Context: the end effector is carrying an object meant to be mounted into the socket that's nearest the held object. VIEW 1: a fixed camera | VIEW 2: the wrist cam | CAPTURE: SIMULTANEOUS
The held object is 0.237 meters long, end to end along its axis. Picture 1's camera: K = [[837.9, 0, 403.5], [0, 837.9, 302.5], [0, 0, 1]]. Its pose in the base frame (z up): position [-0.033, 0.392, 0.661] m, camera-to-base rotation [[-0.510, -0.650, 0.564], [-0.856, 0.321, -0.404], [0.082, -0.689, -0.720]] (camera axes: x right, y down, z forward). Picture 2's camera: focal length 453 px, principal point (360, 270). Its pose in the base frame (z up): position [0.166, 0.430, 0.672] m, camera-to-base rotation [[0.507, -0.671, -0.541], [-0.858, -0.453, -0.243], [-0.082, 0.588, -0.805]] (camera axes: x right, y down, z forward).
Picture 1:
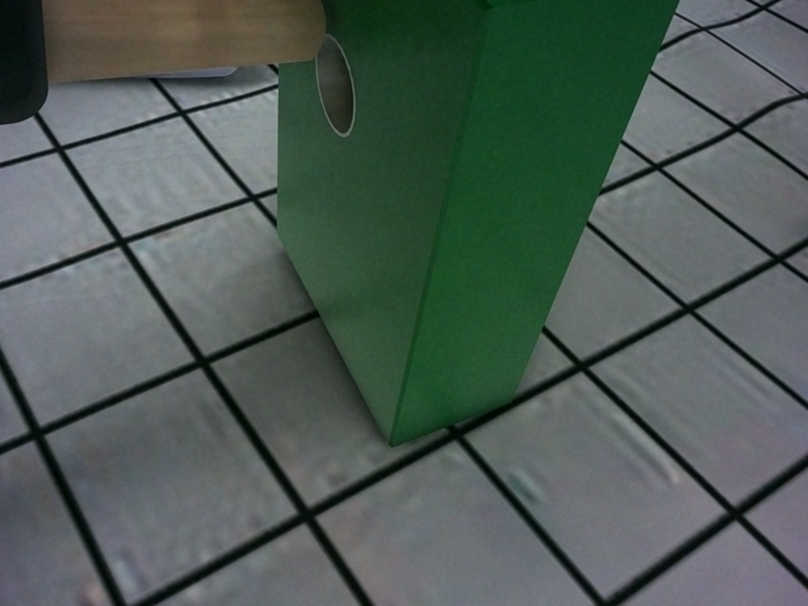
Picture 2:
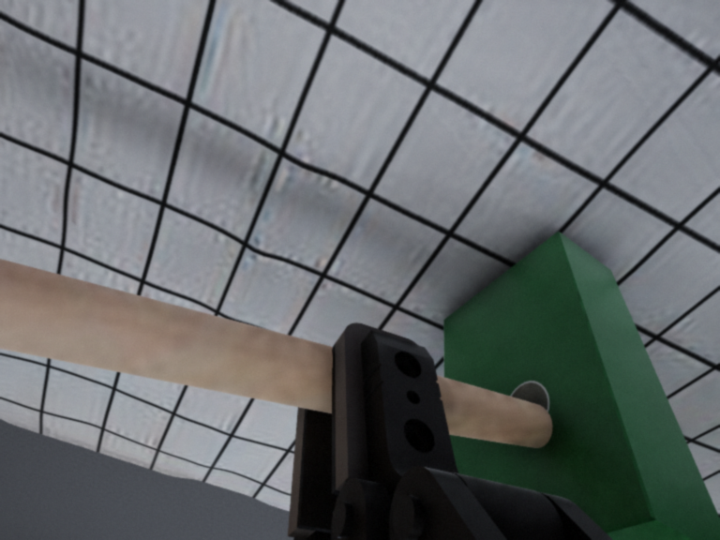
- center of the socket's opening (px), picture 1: (334, 86)
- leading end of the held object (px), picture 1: (311, 23)
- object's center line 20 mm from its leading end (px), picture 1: (204, 26)
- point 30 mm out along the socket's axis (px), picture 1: (170, 119)
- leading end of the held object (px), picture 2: (538, 426)
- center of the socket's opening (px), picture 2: (526, 407)
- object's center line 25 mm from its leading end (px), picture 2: (471, 410)
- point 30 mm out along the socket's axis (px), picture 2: (454, 366)
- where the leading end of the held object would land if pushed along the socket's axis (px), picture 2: (545, 430)
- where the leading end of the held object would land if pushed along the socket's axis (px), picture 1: (325, 21)
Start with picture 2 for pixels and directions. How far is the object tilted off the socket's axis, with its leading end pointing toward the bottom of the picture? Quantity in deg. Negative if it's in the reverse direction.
-12
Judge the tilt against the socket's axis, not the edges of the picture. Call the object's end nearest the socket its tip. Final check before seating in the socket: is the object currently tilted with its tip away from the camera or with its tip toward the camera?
It is tilted with its tip 5° away from the camera.
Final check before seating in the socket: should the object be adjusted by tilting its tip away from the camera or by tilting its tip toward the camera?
It should be adjusted by tilting its tip 5° toward the camera.
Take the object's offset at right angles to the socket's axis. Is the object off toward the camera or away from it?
toward
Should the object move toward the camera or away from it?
away
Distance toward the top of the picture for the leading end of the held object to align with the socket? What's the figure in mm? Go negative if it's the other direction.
3.1
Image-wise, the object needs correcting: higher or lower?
Higher
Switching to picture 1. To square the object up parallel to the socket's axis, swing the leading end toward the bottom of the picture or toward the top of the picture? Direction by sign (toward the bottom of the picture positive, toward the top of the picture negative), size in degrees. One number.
-6
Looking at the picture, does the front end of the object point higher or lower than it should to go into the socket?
lower
